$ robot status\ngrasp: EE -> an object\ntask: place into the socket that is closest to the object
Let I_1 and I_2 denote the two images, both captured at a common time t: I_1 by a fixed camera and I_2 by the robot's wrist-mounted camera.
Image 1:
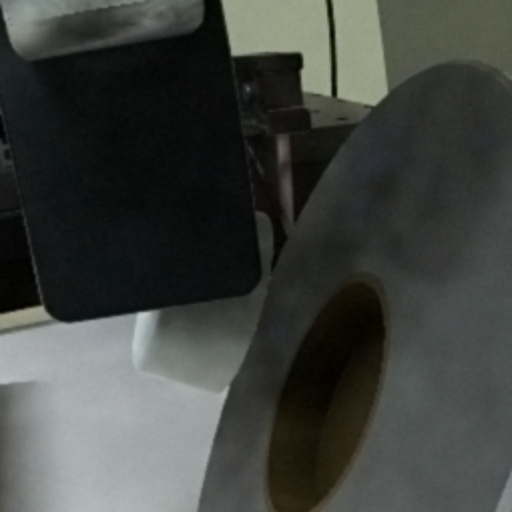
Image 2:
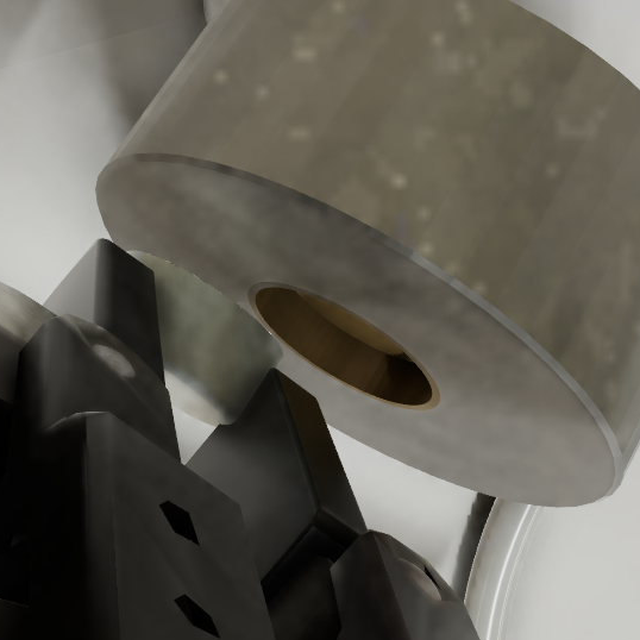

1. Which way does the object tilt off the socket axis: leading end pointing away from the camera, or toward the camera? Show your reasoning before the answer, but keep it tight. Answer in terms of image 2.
If it were straight, the object would be seen about 74° from end-on
It's seen about 77° from end-on
Its back end leans 77 - 74 = 3° away from the camera, so its leading end points toward the camera
Answer: Toward
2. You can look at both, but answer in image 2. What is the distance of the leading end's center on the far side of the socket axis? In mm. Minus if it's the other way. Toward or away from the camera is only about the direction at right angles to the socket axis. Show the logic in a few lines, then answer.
Image 2: leading end at (203, 306), socket at (342, 347)
Image 1: leading end at (238, 303), socket at (320, 398)
Let g be the gap along the axis, d the offset away from image 2's camera, and s the offset to the right in image 2
s ≈ -16.5 mm
In image 2 it looks 4.2 mm out along the axis: 0.95 g + 0.3 d + 0.02 s = 4.2
In image 1 it looks -7.3 mm across the axis (down is positive): 1.0 d = -7.3
Solving: g = 7.1 mm, d = -7.3 mm
Answer: -7.3
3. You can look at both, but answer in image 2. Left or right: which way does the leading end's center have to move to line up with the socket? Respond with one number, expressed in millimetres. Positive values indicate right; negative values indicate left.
16.5
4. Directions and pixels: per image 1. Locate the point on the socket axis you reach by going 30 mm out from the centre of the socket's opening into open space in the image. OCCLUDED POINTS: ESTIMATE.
(31, 300)
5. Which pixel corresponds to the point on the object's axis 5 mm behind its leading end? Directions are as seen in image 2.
(179, 342)
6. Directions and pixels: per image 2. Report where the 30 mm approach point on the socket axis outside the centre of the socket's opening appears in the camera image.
(212, 564)
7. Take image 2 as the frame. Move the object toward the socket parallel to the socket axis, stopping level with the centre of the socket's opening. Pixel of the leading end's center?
(235, 258)
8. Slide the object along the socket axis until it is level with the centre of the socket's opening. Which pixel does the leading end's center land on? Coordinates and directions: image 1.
(293, 323)
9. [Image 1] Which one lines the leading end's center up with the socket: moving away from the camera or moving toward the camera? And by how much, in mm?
Toward, 16.8 mm
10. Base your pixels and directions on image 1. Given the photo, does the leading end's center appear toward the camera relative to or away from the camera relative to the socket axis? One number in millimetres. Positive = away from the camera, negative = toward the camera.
16.8
